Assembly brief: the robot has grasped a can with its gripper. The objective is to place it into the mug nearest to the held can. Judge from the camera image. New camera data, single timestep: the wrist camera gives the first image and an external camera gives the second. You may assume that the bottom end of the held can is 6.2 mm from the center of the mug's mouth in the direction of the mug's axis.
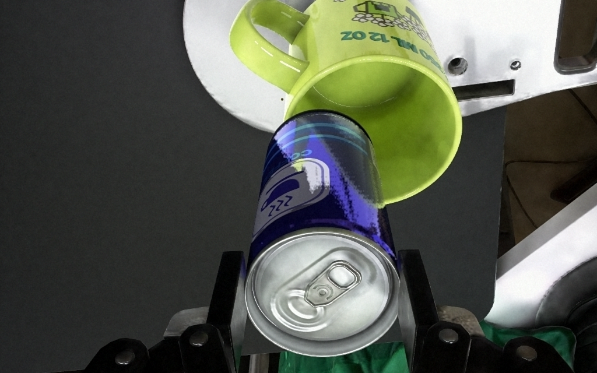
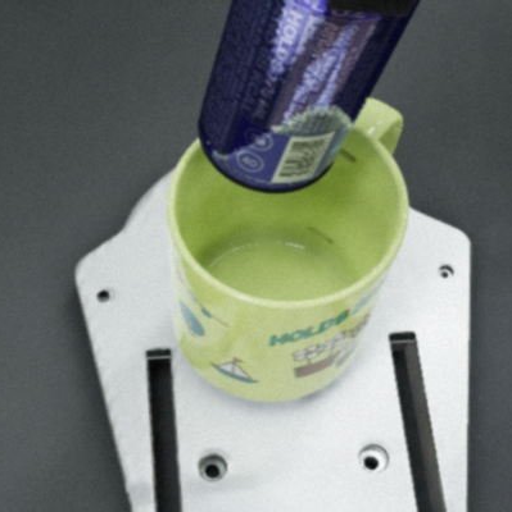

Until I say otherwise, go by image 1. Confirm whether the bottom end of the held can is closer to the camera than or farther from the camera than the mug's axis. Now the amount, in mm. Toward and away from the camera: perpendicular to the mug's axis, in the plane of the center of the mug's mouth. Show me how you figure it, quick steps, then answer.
Image 1: leading end at [320, 159], mug at [371, 138]
Image 2: leading end at [267, 133], mug at [286, 201]
Let g be the gap along the axis, d the offset away from image 1's camera, and s the offset to the right in image 1
s ≈ -25.4 mm
In image 1 it looks 6.0 mm out along the axis: 0.56 g + 0.83 d + 0.07 s = 6.0
In image 2 it looks 23.3 mm out along the axis: 0.54 g - 0.18 d - 0.82 s = 23.3
Solving: g = 6.3 mm, d = 5.1 mm
So: Farther, 5.1 mm
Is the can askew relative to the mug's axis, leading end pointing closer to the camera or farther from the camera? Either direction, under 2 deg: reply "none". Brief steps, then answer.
Leading end at [320, 159]
50 mm back along its center line: [321, 212]
If it were straight, that would be at [322, 229]
The difference has a component of 15.5 px closer to the camera
At about 1.84 px/mm, that's 15.5 / 1.84 = 8.4 mm
Its back end leans asin(8.4 / 50) = 10° that way, so its leading end points farther from the camera
So: Farther
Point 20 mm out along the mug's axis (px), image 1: [375, 162]
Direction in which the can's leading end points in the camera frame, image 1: [0.03, -0.47, 0.88]
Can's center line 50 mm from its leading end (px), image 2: [306, 39]
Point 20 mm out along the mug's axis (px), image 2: [291, 169]
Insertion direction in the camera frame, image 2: [0.12, 0.39, 0.92]
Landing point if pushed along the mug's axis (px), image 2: [266, 143]
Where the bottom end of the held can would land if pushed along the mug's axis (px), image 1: [320, 152]
